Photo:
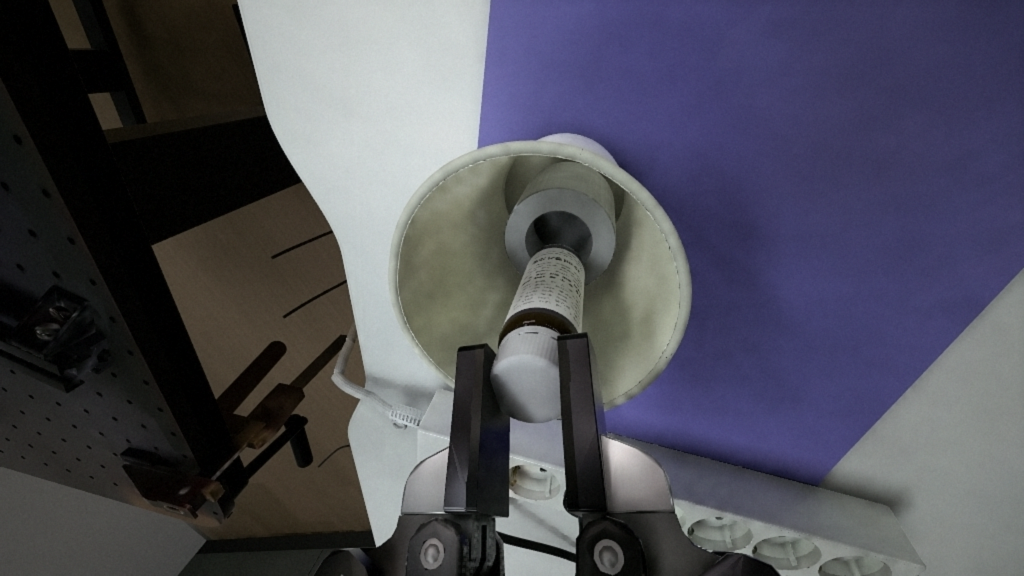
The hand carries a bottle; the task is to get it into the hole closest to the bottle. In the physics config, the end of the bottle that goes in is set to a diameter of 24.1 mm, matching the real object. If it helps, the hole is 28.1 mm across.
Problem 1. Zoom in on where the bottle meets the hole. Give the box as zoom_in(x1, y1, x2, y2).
zoom_in(350, 130, 680, 460)
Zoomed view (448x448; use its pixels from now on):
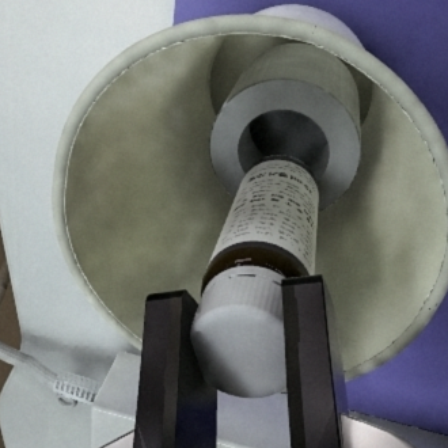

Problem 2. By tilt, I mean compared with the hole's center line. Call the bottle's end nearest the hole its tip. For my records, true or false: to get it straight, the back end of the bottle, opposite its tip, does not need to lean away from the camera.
False

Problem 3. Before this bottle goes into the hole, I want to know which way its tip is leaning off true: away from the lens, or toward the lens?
Away from the lens

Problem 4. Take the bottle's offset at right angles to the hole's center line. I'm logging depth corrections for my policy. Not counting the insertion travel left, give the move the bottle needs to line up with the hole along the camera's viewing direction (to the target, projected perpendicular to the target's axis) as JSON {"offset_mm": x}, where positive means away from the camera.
{"offset_mm": -10.6}

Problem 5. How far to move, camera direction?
10.6 mm toward the camera.

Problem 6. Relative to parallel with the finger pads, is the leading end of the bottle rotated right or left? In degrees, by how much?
Right, 1°

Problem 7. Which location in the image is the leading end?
(280, 189)

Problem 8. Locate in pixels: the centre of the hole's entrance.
(282, 153)

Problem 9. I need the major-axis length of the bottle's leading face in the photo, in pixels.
76 px

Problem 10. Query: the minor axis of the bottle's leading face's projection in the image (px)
70 px

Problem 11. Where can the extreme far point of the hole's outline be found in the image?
(273, 193)

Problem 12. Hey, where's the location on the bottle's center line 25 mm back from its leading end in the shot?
(271, 224)

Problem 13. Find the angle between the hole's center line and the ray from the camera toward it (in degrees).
24°

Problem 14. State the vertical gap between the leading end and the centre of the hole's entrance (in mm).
3.2 mm

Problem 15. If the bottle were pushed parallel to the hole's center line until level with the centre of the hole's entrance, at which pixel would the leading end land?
(281, 184)
